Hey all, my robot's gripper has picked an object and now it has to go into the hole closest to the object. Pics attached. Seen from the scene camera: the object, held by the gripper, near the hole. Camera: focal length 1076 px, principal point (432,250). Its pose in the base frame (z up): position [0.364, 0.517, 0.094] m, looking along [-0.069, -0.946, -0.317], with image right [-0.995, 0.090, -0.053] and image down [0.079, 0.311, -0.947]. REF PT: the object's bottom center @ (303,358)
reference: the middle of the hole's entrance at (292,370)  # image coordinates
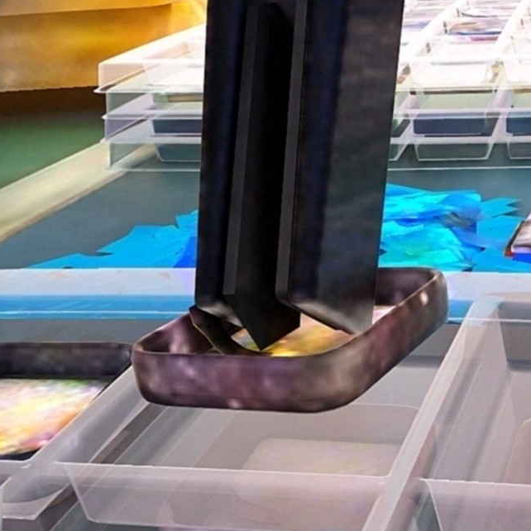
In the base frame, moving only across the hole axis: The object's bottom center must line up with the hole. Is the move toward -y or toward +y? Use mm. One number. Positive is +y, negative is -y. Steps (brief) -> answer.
Move to the right ≈ -2.1 mm, along [-1.00, -0.07, 0.00]
Move away from the viewer ≈ 2.2 mm, along [0.07, -1.00, 0.00]
y: -2.1 × -0.07 + 2.2 × -1.0 = -2.1 mm
Answer: -2.1
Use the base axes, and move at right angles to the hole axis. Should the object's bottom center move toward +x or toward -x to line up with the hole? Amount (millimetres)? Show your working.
Move to the right ≈ -2.1 mm, along [-1.00, -0.07, 0.00]
Move away from the viewer ≈ 2.2 mm, along [0.07, -1.00, 0.00]
x: -2.1 × -1.0 + 2.2 × 0.07 = 2.3 mm
Answer: 2.3 mm +x
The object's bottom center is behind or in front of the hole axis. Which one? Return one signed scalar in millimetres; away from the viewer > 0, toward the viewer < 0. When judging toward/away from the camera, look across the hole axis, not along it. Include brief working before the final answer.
Bottom at (303,358), hole at (292,370)
Gap along the axis ≈ 3.0 mm
Pushed straight in, it lands at (305,374)
Its miss has a component of 5.5 px toward the viewer
Scale that way ≈ 2.46 px/mm
Offset = 5.5 / 2.46 = 2.2 mm
Answer: -2.2
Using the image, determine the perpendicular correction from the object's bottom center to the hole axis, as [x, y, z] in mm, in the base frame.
[2.2, -2.1, 0.0]
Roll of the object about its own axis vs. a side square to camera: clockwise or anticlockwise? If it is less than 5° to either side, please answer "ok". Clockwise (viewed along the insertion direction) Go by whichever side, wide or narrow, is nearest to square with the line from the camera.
clockwise
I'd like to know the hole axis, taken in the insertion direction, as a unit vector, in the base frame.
[0.00, 0.00, -1.00]
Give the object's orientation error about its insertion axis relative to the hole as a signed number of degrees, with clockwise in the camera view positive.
11°
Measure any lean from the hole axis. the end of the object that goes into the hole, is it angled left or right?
right
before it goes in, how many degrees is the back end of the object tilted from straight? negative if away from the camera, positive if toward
-5°
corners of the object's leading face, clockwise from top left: (123,408), (276,312), (462,314), (341,421)
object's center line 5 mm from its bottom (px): (299,330)
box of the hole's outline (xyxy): [55, 296, 471, 481]
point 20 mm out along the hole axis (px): (280,259)
